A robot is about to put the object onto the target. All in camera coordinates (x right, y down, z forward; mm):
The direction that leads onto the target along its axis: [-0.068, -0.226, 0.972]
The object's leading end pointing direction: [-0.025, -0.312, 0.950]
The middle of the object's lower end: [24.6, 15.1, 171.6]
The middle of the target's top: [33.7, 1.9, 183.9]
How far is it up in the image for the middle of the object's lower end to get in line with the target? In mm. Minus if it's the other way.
10.0
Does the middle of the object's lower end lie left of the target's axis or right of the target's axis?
Left
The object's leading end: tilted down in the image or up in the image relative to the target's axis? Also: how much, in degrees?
5° up
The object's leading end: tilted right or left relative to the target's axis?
Right
